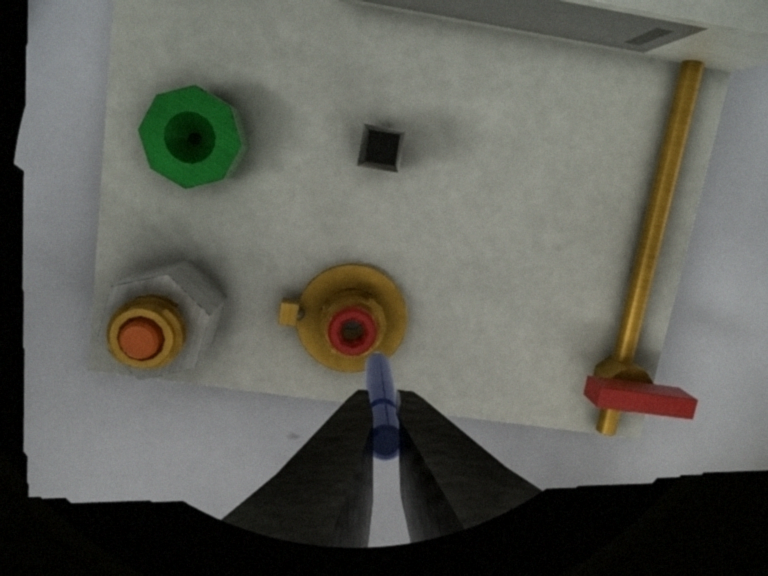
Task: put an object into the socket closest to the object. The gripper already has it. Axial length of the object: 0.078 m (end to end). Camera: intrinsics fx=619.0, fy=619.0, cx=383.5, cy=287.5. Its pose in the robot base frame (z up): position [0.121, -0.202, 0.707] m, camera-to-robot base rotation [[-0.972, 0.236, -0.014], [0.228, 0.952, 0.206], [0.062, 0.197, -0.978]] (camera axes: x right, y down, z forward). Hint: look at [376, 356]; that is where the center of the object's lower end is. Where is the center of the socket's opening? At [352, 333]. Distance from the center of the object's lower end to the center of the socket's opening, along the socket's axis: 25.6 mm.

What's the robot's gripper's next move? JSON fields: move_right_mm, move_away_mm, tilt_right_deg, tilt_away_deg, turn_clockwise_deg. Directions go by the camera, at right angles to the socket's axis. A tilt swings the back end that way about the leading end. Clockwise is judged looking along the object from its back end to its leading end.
{"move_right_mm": -7.4, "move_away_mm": -1.7, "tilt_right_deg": 1, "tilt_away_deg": 5, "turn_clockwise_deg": 0}
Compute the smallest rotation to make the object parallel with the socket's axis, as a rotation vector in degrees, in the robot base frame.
[-5, 0, 0]
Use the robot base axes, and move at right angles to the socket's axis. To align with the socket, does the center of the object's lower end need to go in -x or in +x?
+x
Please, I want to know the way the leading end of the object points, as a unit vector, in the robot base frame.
[-0.01, 0.08, -1.00]
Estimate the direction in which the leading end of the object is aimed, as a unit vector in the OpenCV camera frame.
[-0.04, -0.12, 0.99]
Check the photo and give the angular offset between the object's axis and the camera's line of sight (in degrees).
13.3°
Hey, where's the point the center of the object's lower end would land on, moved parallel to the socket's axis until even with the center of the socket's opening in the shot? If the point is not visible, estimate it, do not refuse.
[373, 335]
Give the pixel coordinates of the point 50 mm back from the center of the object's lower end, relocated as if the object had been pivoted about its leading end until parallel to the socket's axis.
[387, 418]
